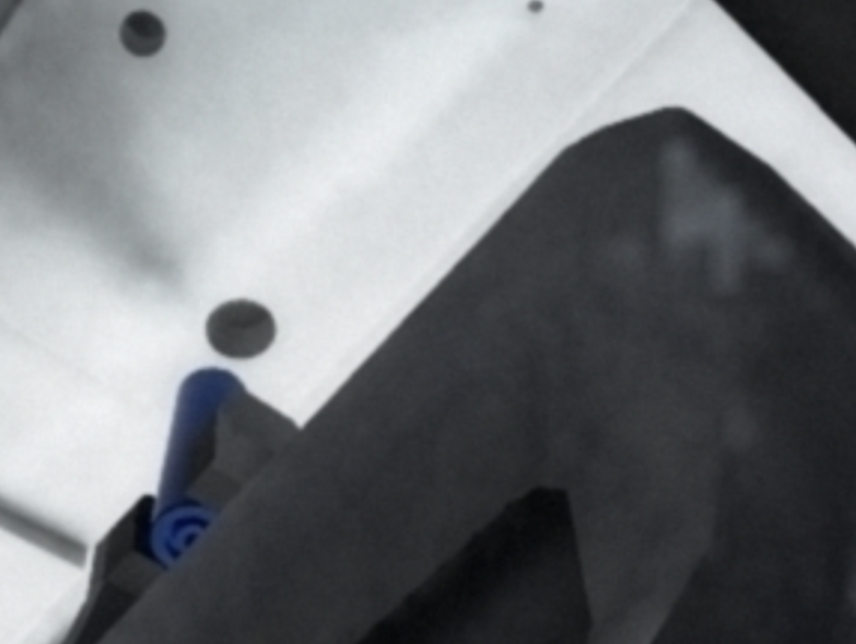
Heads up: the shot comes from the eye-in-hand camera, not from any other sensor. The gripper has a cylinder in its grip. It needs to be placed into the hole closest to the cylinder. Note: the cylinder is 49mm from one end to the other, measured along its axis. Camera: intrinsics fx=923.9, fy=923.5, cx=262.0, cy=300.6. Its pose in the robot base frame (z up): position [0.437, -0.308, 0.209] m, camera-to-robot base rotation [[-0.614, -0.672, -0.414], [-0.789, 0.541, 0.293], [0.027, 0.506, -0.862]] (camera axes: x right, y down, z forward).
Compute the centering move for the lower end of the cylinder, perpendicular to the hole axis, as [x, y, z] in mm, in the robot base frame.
[0.6, -8.6, 0.0]
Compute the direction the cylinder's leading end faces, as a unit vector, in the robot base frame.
[-0.11, 0.03, -0.99]
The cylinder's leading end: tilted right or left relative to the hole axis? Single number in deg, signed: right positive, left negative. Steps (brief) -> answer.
Leading end at (212, 397)
30 mm back along its center line: (202, 476)
If it were straight, that would be at (209, 489)
The difference has a component of 7.5 px left
At about 5.12 px/mm, that's 7.5 / 5.12 = 1.5 mm
Its tail end leans asin(1.5 / 30) = 3° that way, so its leading end points right
Answer: 3
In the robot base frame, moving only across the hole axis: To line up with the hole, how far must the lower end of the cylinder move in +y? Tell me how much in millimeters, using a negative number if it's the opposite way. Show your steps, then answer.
Move right ≈ 6.3 mm, along [-0.64, -0.77, 0.00]
Move away from the camera ≈ -5.9 mm, along [-0.77, 0.64, 0.00]
y: 6.3 × -0.77 + -5.9 × 0.64 = -8.6 mm
Answer: -8.6
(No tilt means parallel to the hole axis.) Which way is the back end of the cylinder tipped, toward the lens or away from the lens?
Toward the lens
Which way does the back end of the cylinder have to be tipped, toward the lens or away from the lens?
Away from the lens
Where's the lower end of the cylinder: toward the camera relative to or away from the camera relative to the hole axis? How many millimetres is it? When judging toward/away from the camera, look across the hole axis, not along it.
5.9 mm away
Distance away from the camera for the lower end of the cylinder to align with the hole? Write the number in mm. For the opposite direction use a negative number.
-5.9
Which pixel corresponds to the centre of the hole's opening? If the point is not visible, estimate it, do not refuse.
(240, 330)
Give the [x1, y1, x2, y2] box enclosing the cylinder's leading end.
[177, 366, 248, 428]
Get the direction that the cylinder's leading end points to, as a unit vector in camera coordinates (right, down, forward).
[0.02, -0.42, 0.91]
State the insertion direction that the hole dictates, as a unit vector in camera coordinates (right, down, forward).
[-0.03, -0.51, 0.86]
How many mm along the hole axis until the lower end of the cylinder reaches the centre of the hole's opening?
19.3 mm
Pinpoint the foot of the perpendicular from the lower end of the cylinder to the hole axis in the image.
(241, 376)
